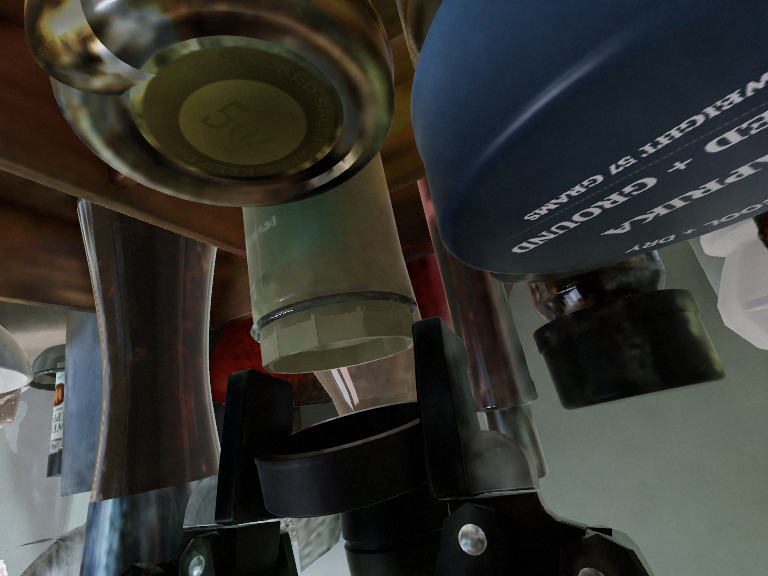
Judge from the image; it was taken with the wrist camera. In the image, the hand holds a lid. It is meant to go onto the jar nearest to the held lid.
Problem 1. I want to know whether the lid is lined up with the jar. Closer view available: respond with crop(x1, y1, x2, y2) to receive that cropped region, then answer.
crop(160, 200, 520, 560)
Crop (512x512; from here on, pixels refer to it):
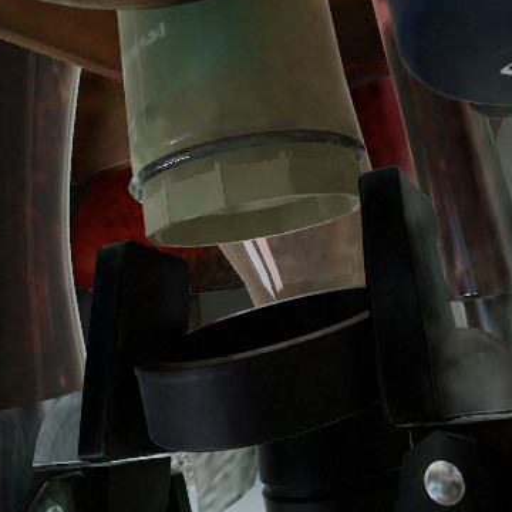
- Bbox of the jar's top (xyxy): [147, 193, 363, 247]
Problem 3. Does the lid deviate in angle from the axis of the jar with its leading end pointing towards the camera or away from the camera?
Towards
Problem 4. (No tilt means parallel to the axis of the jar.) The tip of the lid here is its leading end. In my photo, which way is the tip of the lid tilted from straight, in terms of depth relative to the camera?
Toward the camera
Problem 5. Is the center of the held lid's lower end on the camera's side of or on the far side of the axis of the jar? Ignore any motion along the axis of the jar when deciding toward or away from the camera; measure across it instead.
Camera's side
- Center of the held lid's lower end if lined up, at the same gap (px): [274, 320]
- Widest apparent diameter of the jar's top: 219 px
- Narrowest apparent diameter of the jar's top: 38 px
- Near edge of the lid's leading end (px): [281, 348]
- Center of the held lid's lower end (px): [274, 320]
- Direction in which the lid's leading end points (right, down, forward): [-0.24, -0.96, 0.13]
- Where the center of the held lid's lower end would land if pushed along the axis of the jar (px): [258, 217]
